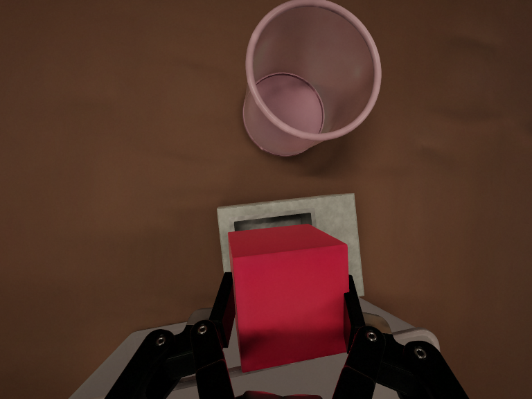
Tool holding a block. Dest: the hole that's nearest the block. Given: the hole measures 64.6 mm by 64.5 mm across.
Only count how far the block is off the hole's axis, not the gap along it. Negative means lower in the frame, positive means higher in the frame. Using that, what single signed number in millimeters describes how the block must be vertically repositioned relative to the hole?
+5 mm

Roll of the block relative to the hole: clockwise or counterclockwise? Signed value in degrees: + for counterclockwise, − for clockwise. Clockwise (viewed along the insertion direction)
-1

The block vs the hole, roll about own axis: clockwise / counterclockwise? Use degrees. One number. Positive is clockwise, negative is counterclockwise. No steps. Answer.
1

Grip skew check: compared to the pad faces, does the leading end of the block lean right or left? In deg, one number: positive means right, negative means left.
-17

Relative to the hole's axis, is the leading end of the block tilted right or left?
Left

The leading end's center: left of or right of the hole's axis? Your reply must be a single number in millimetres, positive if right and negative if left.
-7

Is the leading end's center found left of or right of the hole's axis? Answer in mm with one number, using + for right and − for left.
-7

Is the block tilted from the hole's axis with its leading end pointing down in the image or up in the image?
Up

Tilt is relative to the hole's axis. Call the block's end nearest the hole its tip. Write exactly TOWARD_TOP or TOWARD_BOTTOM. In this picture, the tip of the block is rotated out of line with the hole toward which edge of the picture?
TOWARD_TOP
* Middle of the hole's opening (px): (277, 255)
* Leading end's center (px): (271, 267)
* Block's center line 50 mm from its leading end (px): (289, 297)
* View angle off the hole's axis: 16°
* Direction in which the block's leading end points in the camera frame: [-0.18, -0.09, 0.98]
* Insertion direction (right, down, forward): [-0.15, 0.00, 0.99]

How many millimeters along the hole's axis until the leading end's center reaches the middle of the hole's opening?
Can't tell exactly from this far: probably 0 to 20 mm. A closer look would settle it.
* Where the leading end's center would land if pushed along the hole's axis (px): (268, 262)
